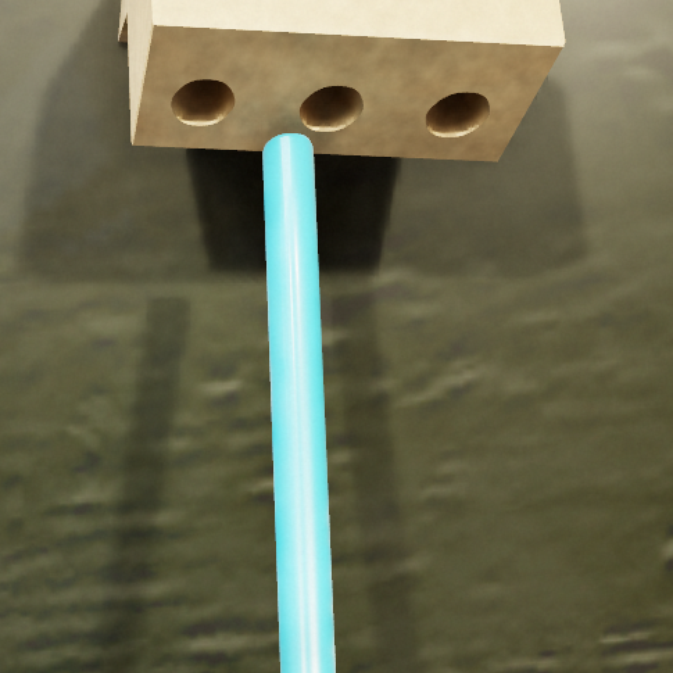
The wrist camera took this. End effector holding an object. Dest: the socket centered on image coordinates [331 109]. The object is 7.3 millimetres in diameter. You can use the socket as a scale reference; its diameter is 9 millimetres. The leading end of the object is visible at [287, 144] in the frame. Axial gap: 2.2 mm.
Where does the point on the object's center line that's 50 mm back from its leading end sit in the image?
[300, 472]

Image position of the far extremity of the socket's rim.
[332, 131]

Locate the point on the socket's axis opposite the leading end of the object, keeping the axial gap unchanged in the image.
[332, 122]

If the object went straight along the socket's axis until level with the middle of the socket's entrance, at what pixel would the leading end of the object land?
[286, 131]

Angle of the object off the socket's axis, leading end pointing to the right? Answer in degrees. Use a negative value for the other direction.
+2

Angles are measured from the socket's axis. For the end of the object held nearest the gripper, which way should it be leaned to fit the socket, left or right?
right

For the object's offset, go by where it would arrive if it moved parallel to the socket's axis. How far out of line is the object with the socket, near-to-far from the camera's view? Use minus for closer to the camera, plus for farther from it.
+3 mm

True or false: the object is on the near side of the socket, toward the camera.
False

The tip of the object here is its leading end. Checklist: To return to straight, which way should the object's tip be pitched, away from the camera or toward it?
The tip should be pitched 6° away from the camera.

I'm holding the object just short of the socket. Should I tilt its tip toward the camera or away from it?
Away from the camera.
